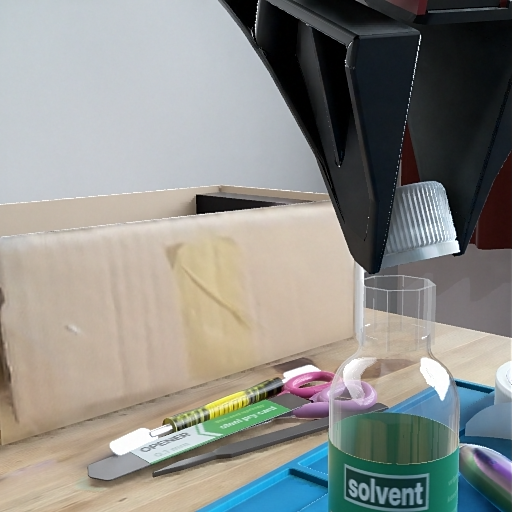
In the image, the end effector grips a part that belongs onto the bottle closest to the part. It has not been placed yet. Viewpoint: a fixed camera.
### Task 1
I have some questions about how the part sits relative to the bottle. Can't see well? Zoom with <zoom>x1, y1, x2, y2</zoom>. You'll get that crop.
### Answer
<zoom>292, 150, 512, 370</zoom>
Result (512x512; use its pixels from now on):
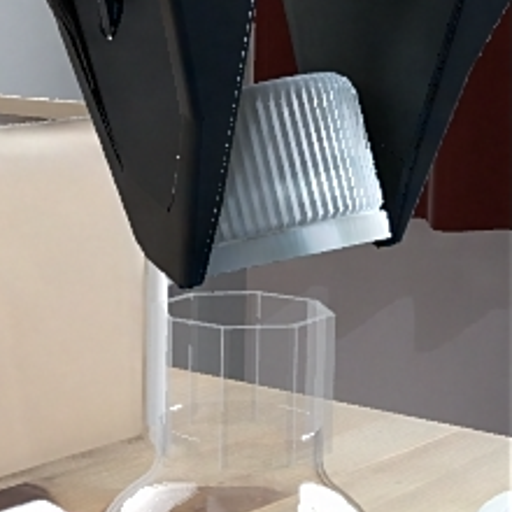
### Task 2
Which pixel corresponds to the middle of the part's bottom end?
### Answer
[277, 261]
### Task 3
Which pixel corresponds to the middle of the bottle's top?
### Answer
[241, 309]
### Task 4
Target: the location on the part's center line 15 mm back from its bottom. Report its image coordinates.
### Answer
[254, 158]
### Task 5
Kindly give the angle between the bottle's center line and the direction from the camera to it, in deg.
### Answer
78.0
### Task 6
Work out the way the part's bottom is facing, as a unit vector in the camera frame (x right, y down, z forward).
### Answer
[0.21, 0.98, -0.05]
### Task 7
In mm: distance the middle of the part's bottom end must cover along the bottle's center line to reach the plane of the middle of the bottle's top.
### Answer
7.8 mm
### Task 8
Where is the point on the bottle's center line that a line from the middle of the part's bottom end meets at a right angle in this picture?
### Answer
[242, 256]
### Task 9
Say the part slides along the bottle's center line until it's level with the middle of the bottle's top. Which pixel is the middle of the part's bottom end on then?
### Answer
[276, 315]
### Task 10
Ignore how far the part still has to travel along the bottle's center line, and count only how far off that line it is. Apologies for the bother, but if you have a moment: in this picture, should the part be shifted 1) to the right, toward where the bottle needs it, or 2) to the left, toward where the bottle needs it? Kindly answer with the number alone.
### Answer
2
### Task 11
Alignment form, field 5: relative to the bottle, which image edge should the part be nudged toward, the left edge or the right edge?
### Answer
Left edge
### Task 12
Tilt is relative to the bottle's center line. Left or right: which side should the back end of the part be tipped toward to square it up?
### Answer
Right
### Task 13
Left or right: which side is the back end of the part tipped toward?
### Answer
Left
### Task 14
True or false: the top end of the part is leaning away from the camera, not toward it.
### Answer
True
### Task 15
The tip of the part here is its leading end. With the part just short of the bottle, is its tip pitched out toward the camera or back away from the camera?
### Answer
Out toward the camera
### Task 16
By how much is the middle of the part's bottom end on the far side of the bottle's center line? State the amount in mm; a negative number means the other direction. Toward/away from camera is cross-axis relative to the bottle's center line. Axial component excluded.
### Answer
-3.6
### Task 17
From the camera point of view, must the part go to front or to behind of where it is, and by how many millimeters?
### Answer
To behind, 3.6 mm
